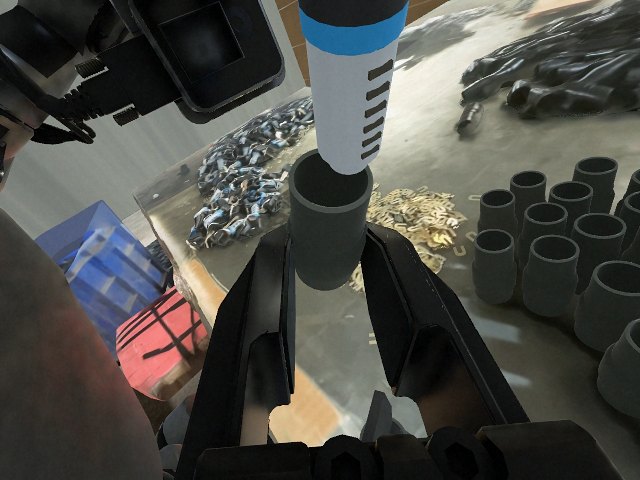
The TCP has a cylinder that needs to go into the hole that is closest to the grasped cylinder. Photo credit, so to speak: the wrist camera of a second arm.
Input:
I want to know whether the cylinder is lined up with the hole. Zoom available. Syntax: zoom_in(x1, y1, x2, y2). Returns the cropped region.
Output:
zoom_in(100, 0, 470, 370)
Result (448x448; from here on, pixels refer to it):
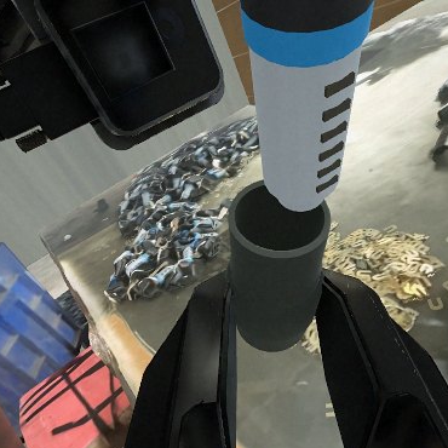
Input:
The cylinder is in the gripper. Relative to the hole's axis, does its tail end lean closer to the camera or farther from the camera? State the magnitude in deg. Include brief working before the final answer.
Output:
If it were straight, the cylinder would be seen about 46° from end-on
It's seen about 40° from end-on
Its tail end leans 46 - 40 = 6° closer to the camera, so its leading end points farther from the camera
Answer: closer, 6°
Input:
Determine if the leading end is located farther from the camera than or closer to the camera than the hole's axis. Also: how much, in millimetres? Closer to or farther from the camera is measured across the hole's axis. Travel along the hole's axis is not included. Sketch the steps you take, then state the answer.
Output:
Leading end at (300, 191), hole at (279, 212)
Gap along the axis ≈ 1.8 mm
Pushed straight in, it lands at (299, 198)
Its miss has a component of 16.8 px farther from the camera
Scale that way ≈ 3.63 px/mm
Offset = 16.8 / 3.63 = 4.6 mm
Answer: farther, 4.6 mm
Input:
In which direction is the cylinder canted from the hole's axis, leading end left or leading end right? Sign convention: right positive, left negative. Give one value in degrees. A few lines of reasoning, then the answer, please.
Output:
Leading end at (300, 191)
30 mm back along its center line: (305, 30)
If it were straight, that would be at (326, 17)
The difference has a component of 19.8 px left
At about 7.9 px/mm, that's 19.8 / 7.9 = 2.5 mm
Its tail end leans asin(2.5 / 30) = 5° that way, so its leading end points right
Answer: 5
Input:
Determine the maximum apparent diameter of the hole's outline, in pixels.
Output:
92 px
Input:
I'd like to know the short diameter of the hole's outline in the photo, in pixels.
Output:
69 px
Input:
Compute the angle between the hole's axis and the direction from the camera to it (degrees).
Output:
43°
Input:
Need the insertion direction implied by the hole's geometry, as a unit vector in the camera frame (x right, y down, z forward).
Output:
[-0.03, 0.50, 0.86]
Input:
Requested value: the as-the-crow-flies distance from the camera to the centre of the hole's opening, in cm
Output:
7.2 cm
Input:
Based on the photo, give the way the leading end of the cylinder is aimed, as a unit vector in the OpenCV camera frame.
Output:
[0.07, 0.42, 0.91]
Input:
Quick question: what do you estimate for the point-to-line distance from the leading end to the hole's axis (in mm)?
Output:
5.9 mm
